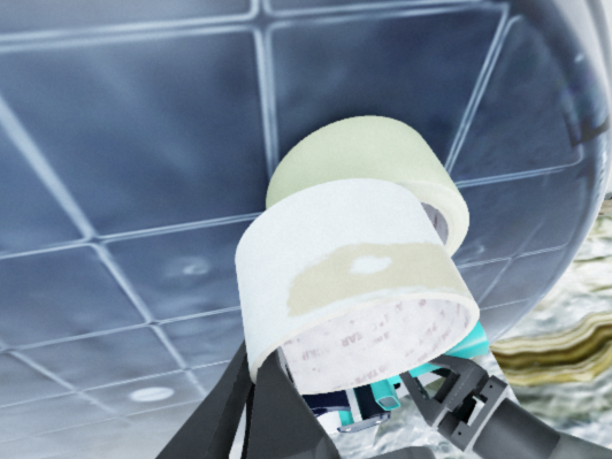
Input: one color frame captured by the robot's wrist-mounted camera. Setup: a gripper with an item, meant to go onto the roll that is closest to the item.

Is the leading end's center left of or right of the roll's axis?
left

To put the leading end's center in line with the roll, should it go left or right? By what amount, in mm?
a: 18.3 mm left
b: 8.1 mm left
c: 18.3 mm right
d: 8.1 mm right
c

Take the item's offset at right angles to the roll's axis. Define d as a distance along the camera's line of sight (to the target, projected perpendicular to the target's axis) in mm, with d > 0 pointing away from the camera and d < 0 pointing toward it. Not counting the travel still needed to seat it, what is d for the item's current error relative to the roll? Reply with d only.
-25.1

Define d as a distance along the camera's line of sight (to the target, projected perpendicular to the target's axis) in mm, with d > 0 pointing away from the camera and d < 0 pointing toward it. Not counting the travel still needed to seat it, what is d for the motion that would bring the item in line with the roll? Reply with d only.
25.1

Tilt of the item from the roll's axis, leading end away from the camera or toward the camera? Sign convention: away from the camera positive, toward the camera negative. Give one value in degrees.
-1

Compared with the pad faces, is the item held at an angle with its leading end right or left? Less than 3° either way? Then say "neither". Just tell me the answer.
neither
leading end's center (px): x=331, y=250
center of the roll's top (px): x=375, y=256
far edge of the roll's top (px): x=386, y=297
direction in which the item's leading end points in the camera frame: [-0.21, -0.79, 0.58]
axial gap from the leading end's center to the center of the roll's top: 5.1 mm
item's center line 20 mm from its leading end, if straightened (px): x=343, y=288
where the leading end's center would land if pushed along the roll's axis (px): x=328, y=241
